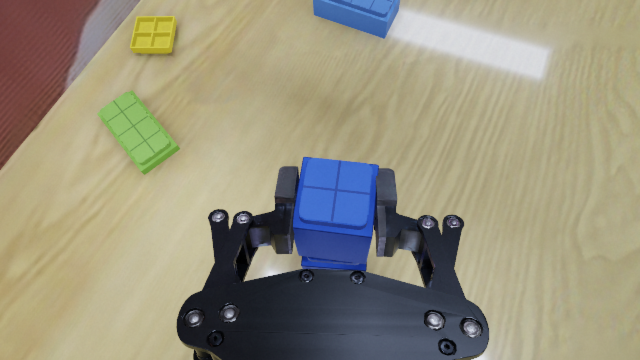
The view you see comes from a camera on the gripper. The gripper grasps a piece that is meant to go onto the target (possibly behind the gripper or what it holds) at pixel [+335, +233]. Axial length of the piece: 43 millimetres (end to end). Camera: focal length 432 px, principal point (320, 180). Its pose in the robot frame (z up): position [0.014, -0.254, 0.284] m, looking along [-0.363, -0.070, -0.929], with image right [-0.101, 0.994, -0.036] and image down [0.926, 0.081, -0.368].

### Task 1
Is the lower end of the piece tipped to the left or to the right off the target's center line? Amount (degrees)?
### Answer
0°

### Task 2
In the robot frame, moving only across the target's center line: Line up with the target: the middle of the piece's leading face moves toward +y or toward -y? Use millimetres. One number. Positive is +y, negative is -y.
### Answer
0

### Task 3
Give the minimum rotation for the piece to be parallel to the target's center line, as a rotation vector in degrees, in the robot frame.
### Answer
[0, 4, 0]

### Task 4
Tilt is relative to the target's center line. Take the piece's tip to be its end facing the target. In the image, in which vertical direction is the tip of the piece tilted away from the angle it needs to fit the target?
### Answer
Down

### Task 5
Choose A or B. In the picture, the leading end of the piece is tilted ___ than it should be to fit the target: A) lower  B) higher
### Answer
A

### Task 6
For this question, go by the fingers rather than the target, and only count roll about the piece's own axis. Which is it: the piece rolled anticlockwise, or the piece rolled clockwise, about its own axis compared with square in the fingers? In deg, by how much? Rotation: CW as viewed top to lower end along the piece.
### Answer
6° clockwise

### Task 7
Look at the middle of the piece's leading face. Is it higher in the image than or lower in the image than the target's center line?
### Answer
higher

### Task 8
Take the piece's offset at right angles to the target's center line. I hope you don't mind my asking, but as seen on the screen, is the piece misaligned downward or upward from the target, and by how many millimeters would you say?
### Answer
Upward, 2 mm

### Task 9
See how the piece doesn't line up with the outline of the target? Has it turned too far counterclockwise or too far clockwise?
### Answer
clockwise

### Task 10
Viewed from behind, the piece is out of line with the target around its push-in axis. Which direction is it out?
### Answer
Clockwise

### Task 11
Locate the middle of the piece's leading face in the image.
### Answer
(336, 227)

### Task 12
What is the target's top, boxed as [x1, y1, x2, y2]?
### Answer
[305, 205, 365, 264]

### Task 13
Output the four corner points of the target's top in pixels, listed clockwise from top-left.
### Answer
(310, 205), (365, 209), (362, 264), (305, 259)

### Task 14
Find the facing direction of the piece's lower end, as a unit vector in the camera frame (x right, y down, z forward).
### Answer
[0.03, 0.43, 0.90]

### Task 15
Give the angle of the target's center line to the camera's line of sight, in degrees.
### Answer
14

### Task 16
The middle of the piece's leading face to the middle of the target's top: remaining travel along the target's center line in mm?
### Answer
Can't tell exactly from nearly end-on: roughly 0 to 11 mm. A look from the side would help.

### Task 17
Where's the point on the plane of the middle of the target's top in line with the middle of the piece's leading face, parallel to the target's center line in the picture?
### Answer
(336, 229)

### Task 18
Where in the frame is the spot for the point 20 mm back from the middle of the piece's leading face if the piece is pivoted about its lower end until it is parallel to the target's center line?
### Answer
(336, 215)
